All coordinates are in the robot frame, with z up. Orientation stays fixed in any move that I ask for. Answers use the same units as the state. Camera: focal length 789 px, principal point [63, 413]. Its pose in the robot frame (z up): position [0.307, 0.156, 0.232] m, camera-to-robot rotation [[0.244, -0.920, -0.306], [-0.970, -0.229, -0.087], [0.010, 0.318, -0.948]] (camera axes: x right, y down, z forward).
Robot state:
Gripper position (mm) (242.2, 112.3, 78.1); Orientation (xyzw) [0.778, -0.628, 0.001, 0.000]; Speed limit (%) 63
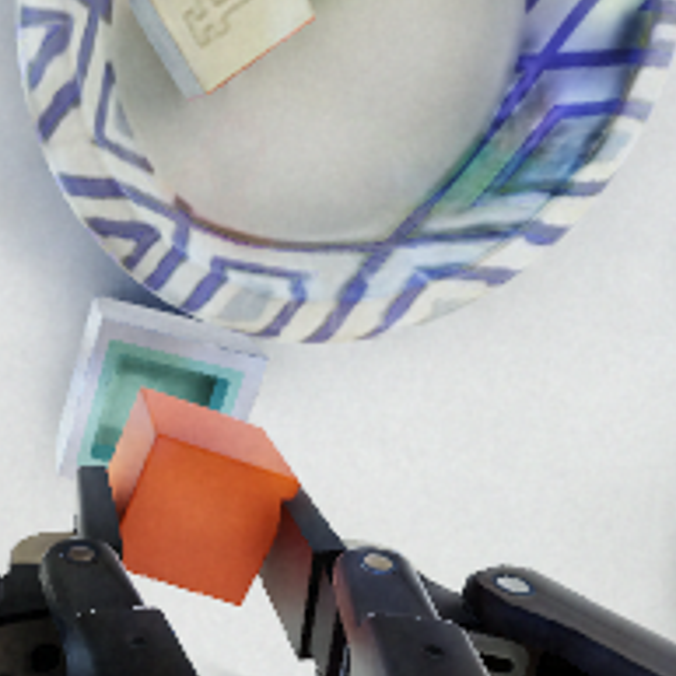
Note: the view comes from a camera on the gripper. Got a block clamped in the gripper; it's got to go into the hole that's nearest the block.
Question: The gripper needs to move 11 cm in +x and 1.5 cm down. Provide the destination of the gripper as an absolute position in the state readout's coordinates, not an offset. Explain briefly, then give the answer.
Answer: Now at (242.2, 112.3, 78.1)
Move by (110.0, 0.0, -15.0)
x: 242.2 + 110.0 = 352.2
y: 112.3 + 0.0 = 112.3
z: 78.1 - 15.0 = 63.1
Answer: (352.2, 112.3, 63.1)
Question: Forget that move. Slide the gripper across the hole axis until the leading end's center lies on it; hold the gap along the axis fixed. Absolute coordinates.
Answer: (241.8, 112.8, 78.1)
